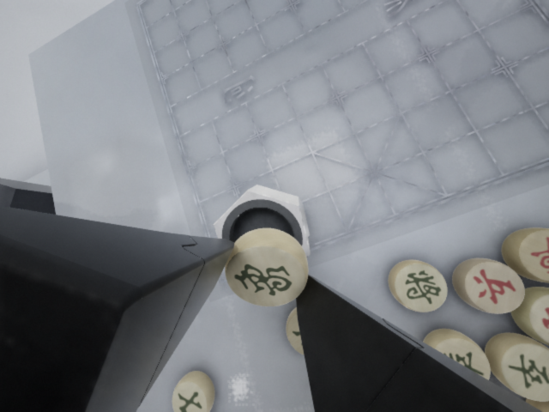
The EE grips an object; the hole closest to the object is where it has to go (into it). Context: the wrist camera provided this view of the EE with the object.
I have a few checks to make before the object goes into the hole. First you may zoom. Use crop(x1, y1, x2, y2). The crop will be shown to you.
crop(190, 220, 340, 370)
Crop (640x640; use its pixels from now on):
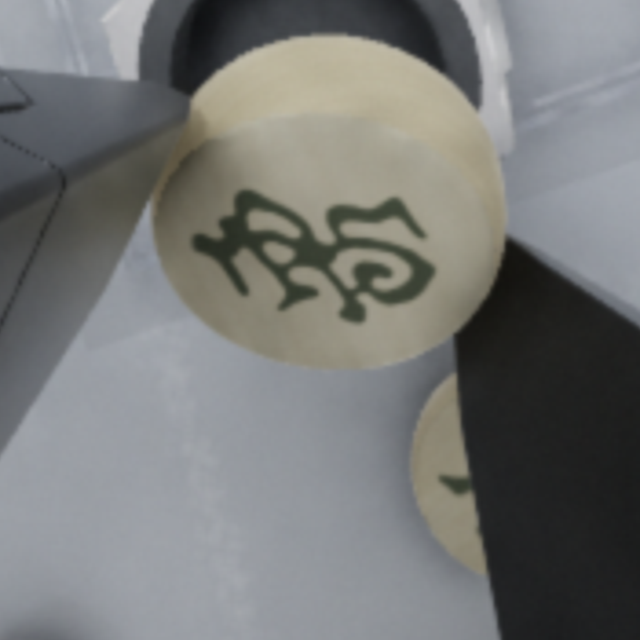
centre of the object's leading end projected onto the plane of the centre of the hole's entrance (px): (355, 95)
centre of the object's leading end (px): (335, 163)
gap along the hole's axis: 20 mm
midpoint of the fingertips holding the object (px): (339, 198)
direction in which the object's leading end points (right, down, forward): [0.07, -0.42, 0.90]
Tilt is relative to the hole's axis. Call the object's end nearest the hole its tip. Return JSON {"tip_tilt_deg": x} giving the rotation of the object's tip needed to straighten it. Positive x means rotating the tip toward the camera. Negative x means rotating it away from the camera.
{"tip_tilt_deg": -11}
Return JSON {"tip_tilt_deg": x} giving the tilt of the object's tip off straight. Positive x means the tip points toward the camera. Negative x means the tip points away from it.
{"tip_tilt_deg": 11}
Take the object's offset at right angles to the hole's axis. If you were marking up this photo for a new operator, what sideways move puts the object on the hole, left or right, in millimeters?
Left, 7 mm
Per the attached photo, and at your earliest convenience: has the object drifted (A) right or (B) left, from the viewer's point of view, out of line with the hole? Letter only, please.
A
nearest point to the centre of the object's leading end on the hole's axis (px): (276, 150)
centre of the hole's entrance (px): (306, 84)
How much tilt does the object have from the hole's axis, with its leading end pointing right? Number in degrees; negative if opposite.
-6
